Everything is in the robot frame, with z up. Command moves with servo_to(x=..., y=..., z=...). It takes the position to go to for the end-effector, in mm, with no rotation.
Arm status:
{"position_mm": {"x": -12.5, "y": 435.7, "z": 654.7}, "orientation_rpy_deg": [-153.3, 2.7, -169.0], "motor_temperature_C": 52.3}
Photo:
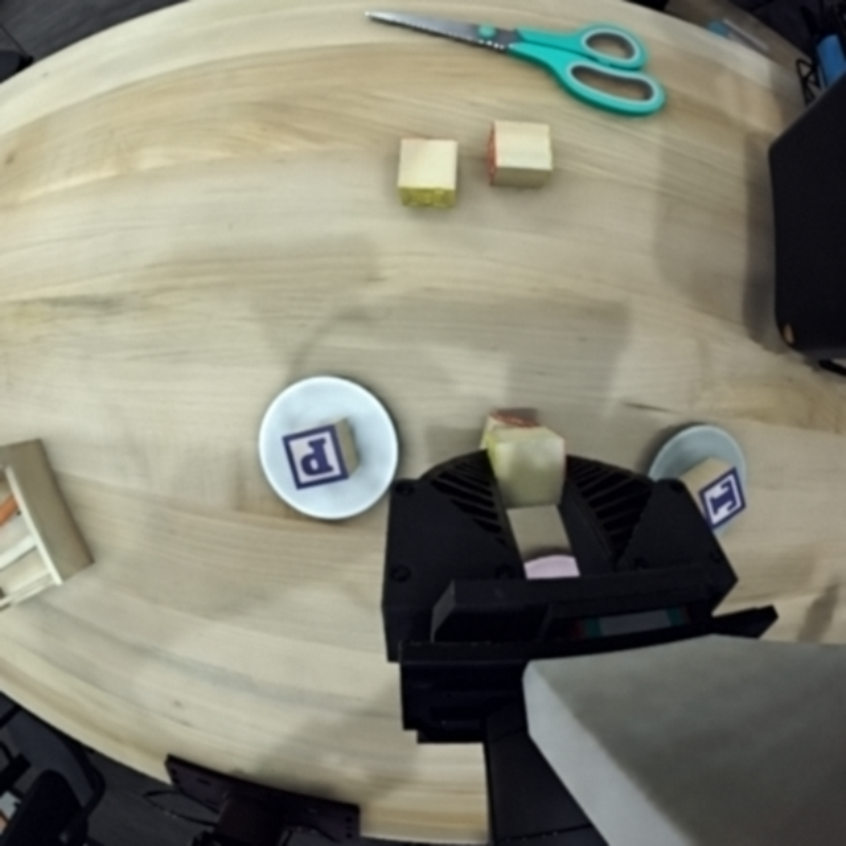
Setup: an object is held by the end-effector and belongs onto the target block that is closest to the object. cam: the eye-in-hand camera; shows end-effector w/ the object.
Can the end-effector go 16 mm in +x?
servo_to(x=3.5, y=435.7, z=654.7)
